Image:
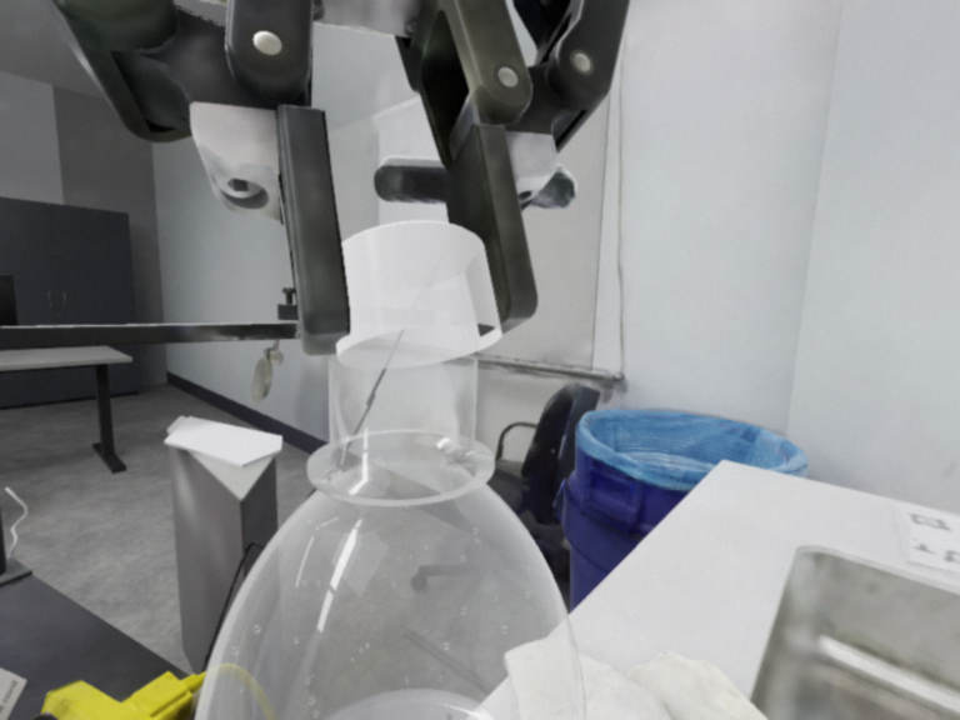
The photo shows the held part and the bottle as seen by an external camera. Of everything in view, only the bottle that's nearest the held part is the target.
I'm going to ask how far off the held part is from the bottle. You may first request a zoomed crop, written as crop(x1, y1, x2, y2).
crop(250, 190, 660, 600)
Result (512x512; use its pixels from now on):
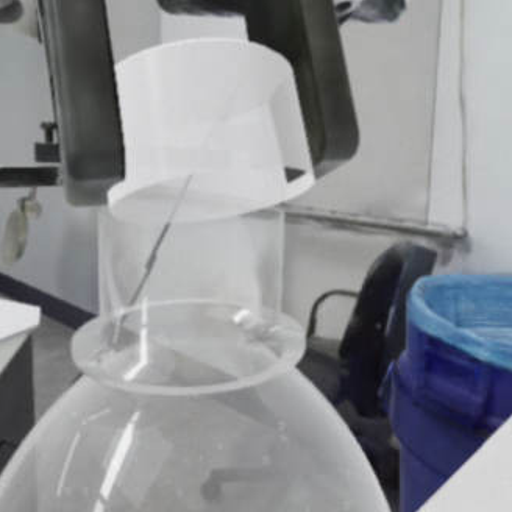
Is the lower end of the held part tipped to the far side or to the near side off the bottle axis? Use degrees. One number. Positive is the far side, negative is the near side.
-20
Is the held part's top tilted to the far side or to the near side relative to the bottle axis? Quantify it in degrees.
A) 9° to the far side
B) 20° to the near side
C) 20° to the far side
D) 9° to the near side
C
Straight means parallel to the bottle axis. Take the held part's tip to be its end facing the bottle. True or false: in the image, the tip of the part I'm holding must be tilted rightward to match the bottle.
False
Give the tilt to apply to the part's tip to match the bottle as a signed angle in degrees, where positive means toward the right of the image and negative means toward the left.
-10°
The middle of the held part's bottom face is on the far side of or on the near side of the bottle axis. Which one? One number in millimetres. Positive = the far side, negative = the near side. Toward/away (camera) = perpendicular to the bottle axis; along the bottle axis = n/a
3
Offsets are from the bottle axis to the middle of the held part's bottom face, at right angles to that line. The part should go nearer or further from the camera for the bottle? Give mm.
Nearer, 3 mm.
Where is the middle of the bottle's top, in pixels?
(192, 328)
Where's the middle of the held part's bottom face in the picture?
(215, 198)
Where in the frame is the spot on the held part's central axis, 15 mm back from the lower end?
(199, 103)
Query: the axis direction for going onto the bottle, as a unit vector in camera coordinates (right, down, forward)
[-0.03, 0.99, 0.14]
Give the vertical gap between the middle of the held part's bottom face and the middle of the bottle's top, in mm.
19 mm
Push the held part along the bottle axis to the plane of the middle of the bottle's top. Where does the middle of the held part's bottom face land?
(213, 322)
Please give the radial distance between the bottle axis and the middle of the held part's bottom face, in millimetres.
4 mm
